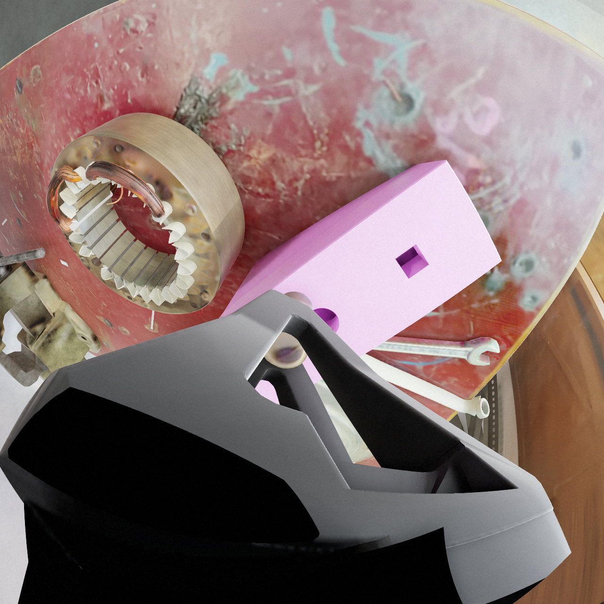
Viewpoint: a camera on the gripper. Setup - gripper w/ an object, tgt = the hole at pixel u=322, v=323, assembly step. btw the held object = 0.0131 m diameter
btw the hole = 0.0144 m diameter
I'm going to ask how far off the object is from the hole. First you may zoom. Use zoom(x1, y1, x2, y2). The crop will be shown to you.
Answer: zoom(170, 190, 370, 390)
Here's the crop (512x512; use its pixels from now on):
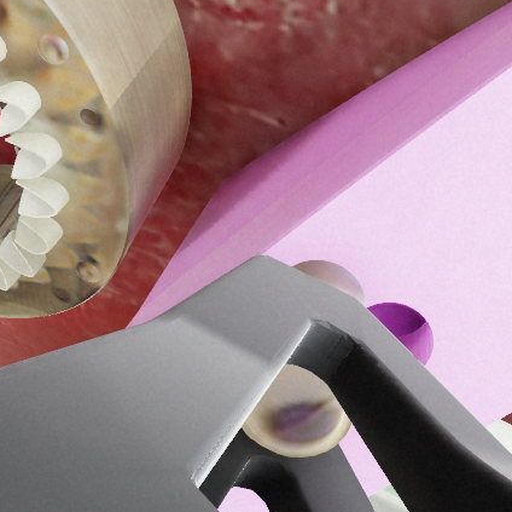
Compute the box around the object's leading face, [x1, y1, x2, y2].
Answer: [272, 259, 365, 344]
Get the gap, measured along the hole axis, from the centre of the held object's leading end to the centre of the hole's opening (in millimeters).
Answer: 16 mm
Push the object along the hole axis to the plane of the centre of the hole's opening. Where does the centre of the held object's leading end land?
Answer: [330, 261]
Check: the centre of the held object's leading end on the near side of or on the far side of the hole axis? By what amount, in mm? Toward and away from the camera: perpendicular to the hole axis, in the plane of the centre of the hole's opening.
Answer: near side, 12 mm
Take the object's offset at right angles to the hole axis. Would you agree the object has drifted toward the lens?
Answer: Yes
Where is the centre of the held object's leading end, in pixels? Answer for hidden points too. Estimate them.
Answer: [318, 303]
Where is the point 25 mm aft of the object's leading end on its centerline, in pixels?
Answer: [295, 399]
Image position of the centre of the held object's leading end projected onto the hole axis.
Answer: [385, 392]
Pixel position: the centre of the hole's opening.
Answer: [389, 342]
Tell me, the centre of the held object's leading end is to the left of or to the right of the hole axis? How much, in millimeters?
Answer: left, 12 mm
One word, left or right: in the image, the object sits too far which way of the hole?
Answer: left
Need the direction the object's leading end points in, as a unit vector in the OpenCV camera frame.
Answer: [0.08, -0.40, 0.91]
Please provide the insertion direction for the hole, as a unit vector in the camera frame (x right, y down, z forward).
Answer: [0.10, -0.39, 0.91]
